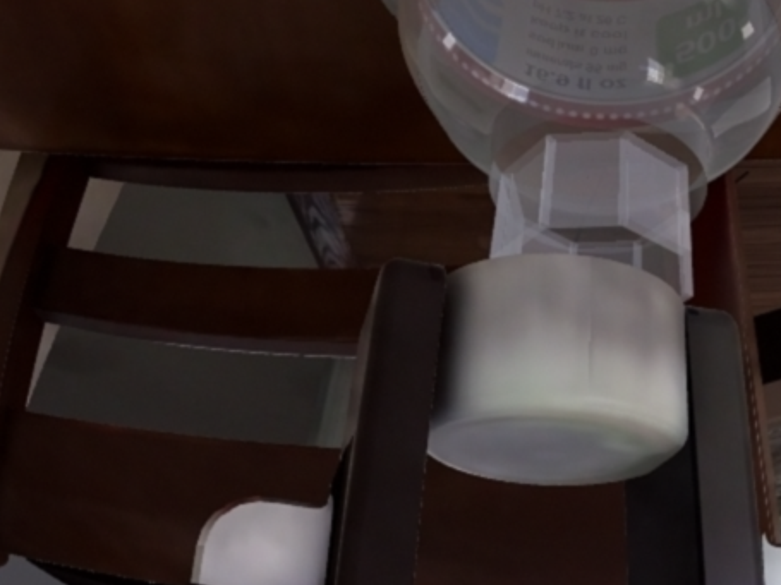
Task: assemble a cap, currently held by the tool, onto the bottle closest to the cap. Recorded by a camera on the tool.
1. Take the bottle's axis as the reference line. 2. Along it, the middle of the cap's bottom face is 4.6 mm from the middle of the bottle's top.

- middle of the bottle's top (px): [593, 278]
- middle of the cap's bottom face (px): [554, 316]
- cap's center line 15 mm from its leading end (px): [550, 438]
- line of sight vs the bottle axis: 56.2°
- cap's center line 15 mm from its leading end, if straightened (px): [545, 433]
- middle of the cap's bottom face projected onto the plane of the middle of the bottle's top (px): [557, 283]

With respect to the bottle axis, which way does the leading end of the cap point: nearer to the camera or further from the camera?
nearer

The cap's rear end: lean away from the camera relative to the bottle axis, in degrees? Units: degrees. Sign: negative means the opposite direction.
5.0

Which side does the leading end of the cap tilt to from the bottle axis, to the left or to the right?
left

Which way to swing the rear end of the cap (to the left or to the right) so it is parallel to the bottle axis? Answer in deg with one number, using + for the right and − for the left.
-2.1

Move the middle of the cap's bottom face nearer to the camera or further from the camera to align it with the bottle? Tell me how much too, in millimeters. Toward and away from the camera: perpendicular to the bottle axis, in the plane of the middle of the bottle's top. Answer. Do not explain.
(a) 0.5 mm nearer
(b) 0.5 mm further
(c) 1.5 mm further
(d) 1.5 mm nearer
d

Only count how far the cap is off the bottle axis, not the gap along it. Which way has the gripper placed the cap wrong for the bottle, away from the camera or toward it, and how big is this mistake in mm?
Away from the camera, 1.5 mm.

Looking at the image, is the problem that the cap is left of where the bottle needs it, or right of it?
It's left of it.
